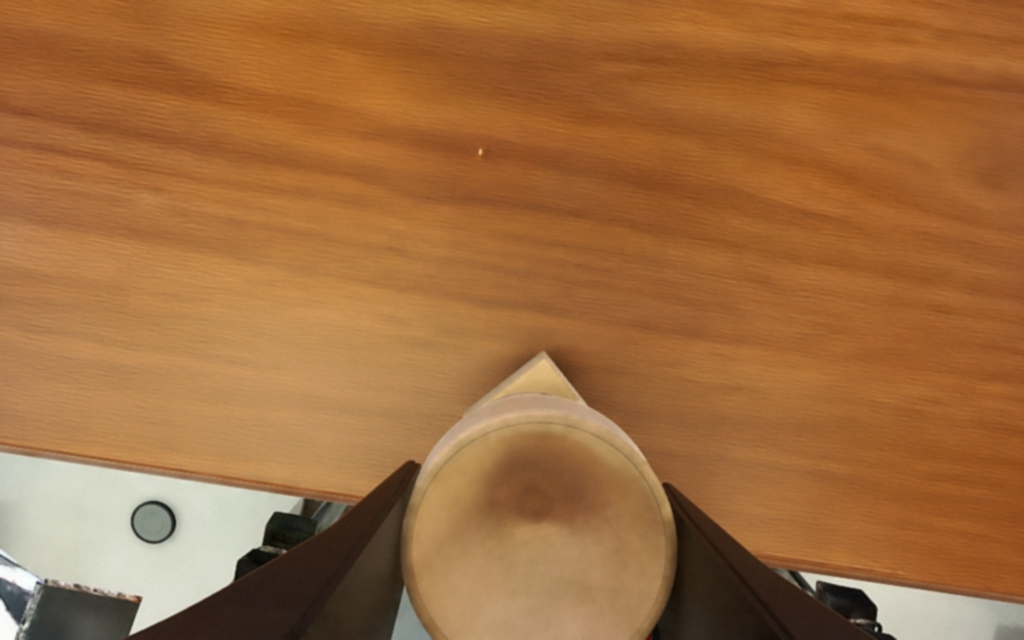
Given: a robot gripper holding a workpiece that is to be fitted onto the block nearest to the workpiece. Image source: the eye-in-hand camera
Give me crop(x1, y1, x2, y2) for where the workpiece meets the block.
crop(320, 250, 710, 640)
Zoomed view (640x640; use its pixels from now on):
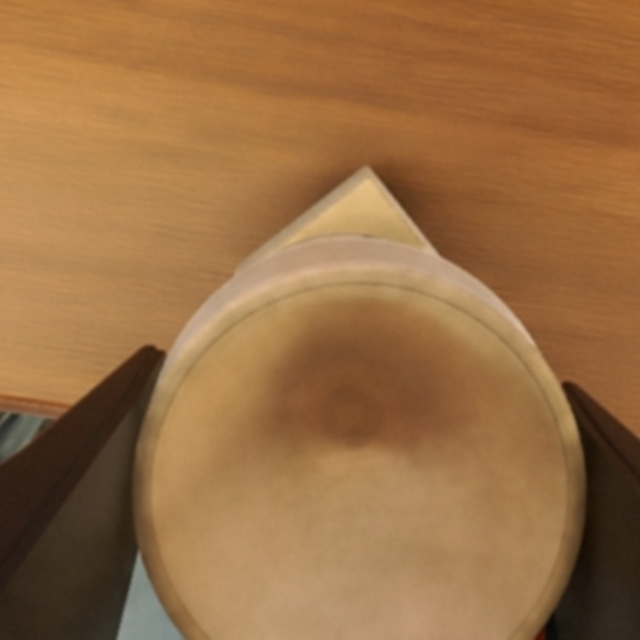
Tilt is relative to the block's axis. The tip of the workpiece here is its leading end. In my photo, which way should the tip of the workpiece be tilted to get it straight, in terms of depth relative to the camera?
Toward the camera
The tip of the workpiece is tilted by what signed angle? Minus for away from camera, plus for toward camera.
-5°
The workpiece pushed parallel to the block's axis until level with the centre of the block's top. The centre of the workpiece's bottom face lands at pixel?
(344,351)
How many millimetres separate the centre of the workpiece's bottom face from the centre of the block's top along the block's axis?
Unclear when looking along the axis: roughly 0 to 18 mm. A look from the side would settle it.
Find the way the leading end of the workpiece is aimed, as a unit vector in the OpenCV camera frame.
[0.00, 0.00, 1.00]
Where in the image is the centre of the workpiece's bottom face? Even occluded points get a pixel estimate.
(344,364)
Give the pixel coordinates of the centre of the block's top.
(353,300)
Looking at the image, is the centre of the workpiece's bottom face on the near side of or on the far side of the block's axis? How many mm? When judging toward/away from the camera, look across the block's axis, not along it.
far side, 8.3 mm
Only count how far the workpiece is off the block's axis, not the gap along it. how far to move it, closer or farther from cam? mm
closer, 8.3 mm
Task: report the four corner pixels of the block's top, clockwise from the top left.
(225,286), (369,174), (480,314), (337,424)
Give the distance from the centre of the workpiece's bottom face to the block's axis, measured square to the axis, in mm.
8.5 mm
